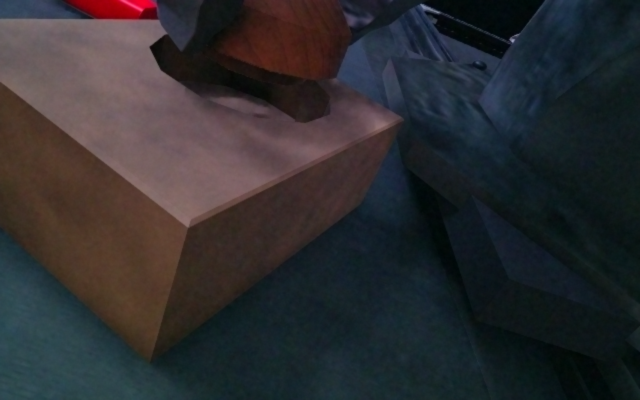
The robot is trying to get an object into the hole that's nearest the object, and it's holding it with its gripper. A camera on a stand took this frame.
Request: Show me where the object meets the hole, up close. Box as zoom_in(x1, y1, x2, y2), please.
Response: zoom_in(80, 0, 420, 340)
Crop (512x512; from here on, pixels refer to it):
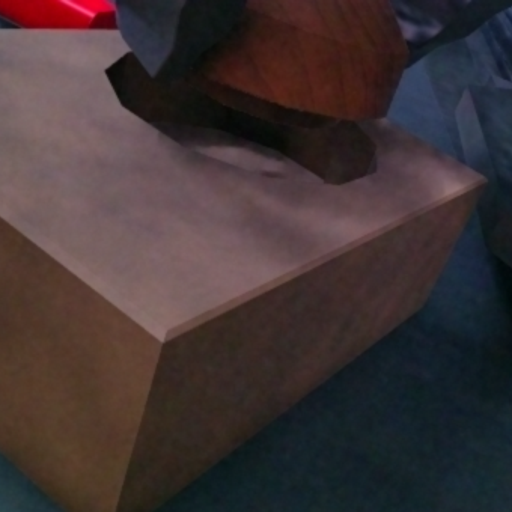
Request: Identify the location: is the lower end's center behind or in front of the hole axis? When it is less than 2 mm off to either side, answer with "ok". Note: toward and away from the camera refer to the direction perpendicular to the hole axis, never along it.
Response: ok
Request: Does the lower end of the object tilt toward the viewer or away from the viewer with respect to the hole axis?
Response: toward
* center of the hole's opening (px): (251, 111)
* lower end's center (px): (257, 93)
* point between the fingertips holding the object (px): (251, 55)
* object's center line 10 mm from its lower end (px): (275, 36)
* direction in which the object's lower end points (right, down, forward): [-0.35, 0.82, 0.45]
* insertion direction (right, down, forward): [-0.36, 0.78, 0.51]
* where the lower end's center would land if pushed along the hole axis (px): (251, 113)
